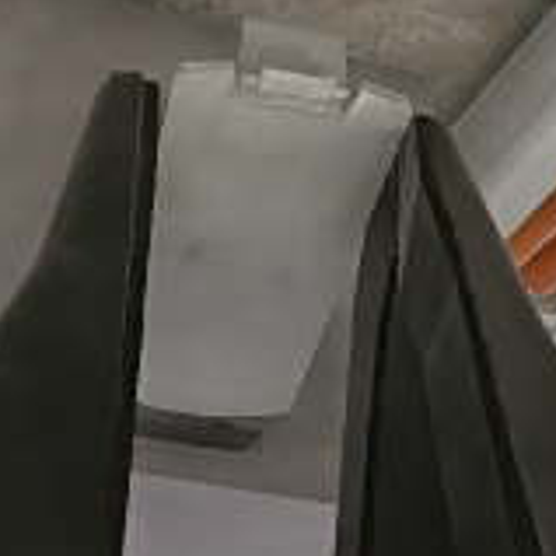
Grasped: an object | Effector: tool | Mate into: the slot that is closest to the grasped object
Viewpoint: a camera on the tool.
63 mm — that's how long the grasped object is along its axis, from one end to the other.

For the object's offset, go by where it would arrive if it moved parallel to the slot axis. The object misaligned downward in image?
Yes
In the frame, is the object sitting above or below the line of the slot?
Below
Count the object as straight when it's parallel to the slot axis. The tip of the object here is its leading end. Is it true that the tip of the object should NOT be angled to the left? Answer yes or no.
no
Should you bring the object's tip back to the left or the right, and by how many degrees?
The left, 7°
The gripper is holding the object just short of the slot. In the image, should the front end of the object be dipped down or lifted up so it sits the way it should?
up
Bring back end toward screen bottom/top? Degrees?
Toward screen bottom, 9°
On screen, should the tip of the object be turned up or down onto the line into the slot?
up
